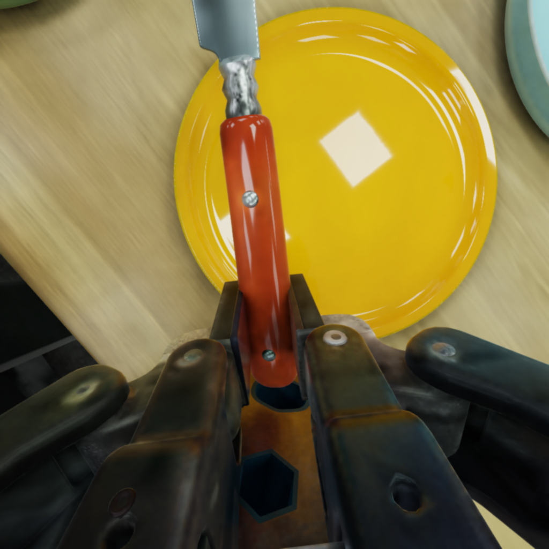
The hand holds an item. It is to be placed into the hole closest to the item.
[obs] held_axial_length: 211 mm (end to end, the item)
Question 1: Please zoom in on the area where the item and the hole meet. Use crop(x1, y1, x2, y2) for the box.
crop(130, 250, 390, 510)
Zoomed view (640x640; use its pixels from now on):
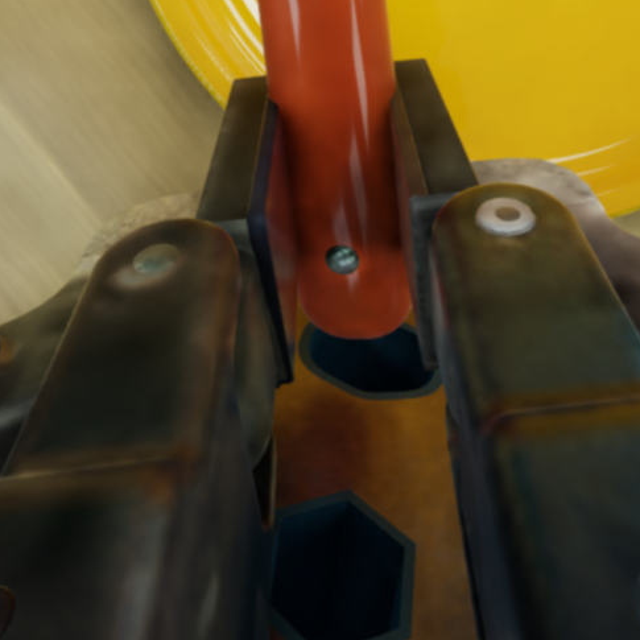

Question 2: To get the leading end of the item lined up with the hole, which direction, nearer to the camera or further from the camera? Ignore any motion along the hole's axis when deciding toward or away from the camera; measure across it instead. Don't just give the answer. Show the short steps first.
Leading end at (361, 327), hole at (372, 352)
Gap along the axis ≈ 6.4 mm
Pushed straight in, it lands at (356, 362)
Its miss has a component of 13.4 px nearer to the camera
Scale that way ≈ 4.54 px/mm
Offset = 13.4 / 4.54 = 3.0 mm
So: further

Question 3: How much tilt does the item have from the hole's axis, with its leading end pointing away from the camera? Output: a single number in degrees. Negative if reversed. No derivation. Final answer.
4

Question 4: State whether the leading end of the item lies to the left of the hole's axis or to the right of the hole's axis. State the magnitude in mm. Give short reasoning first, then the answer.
Leading end at (361, 327), hole at (372, 352)
Gap along the axis ≈ 6.4 mm
Pushed straight in, it lands at (356, 362)
Its miss has a component of 14.3 px to the left
Scale that way ≈ 6.44 px/mm
Offset = 14.3 / 6.44 = 2.2 mm
So: 2.2 mm left

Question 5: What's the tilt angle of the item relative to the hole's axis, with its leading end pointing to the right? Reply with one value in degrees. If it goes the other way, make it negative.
13

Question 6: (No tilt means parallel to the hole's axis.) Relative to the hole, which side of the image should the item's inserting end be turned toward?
Left

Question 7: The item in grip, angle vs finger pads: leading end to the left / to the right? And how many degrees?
1° right
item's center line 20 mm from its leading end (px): (347, 213)
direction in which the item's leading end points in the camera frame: [0.10, 0.94, 0.32]
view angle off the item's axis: 49°
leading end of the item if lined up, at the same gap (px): (377, 317)
